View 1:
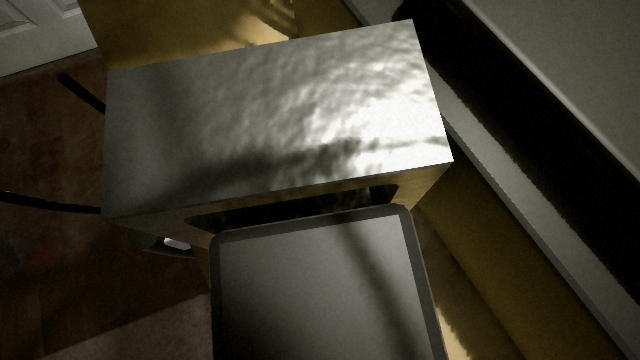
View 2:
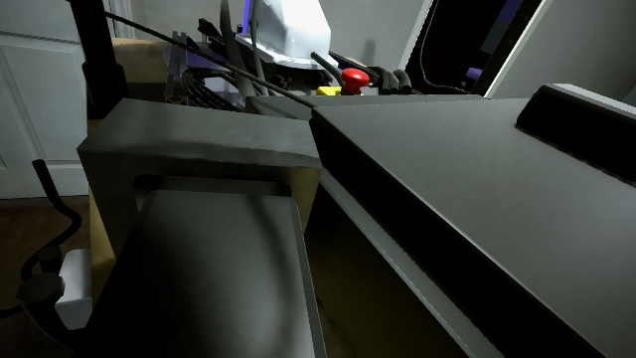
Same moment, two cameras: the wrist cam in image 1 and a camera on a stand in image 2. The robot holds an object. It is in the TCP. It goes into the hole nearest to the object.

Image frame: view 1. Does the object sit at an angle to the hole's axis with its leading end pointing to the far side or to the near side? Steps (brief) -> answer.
If it were straight, the object would be seen about 80° from end-on
It's seen about 77° from end-on
Its tail end leans 80 - 77 = 3° to the near side, so its leading end points to the far side
=> far side

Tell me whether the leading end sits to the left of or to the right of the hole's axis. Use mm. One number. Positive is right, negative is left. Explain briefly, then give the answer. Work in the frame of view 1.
Leading end at [310, 224], hole at [296, 213]
Gap along the axis ≈ 5.0 mm
Pushed straight in, it lands at [308, 211]
Its miss has a component of 12.6 px right
Scale that way ≈ 2.8 px/mm
Offset = 12.6 / 2.8 = 4.5 mm
=> +4.5

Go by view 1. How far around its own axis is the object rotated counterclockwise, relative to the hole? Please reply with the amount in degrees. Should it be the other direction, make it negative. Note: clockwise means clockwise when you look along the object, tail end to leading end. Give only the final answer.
-1
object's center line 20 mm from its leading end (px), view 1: [319, 283]
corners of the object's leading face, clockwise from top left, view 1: [208, 230], [405, 197], [391, 220], [236, 246]
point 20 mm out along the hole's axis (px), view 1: [304, 270]
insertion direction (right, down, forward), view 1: [-0.15, -0.94, 0.30]
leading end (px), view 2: [226, 216]
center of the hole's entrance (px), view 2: [217, 209]
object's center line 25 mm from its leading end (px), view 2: [222, 258]
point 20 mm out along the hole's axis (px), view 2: [213, 241]
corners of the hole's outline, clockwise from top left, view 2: [129, 173], [293, 183], [282, 235], [144, 234]
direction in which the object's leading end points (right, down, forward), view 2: [-0.19, -0.59, 0.78]
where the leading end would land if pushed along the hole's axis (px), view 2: [227, 208]

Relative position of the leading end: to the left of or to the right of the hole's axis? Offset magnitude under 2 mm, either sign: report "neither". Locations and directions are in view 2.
right

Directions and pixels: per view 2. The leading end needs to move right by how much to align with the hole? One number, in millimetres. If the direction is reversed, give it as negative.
-4.5
